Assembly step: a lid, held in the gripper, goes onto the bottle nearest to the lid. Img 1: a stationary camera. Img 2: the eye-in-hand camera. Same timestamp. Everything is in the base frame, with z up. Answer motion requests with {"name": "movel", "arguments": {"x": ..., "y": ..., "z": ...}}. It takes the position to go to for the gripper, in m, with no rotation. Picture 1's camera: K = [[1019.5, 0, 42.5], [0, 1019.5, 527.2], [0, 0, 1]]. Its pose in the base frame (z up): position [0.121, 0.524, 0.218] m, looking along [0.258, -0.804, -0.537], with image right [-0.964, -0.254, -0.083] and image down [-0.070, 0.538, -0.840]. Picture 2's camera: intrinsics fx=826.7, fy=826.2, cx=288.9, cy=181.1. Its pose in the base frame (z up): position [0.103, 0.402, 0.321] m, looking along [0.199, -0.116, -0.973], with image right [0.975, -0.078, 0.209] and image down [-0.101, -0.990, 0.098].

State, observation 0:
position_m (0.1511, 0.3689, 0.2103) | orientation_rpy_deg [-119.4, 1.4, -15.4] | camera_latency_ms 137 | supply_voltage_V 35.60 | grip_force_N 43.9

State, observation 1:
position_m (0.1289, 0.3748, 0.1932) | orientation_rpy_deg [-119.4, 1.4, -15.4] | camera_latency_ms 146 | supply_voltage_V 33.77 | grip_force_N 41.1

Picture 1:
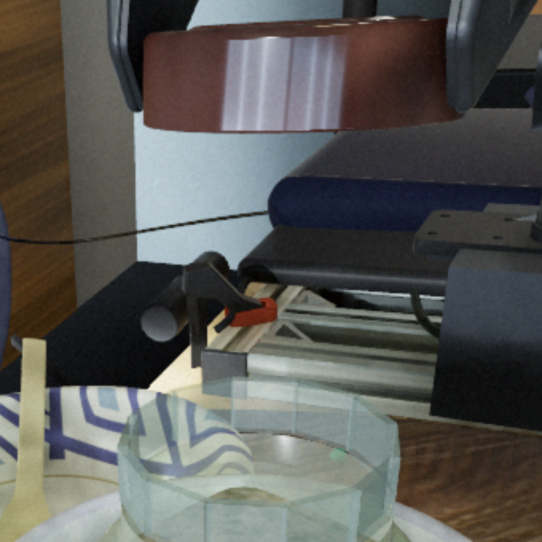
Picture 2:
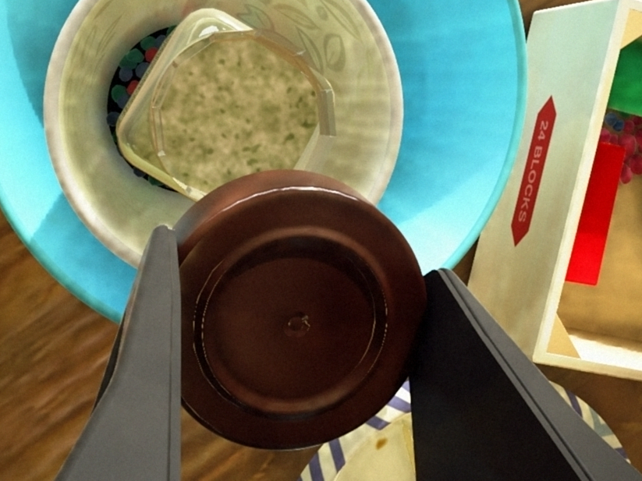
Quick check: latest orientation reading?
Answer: [-119.4, 1.4, -15.4]
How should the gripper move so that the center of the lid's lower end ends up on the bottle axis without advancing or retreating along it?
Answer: {"name": "movel", "arguments": {"x": 0.1314, "y": 0.4034, "z": 0.1932}}
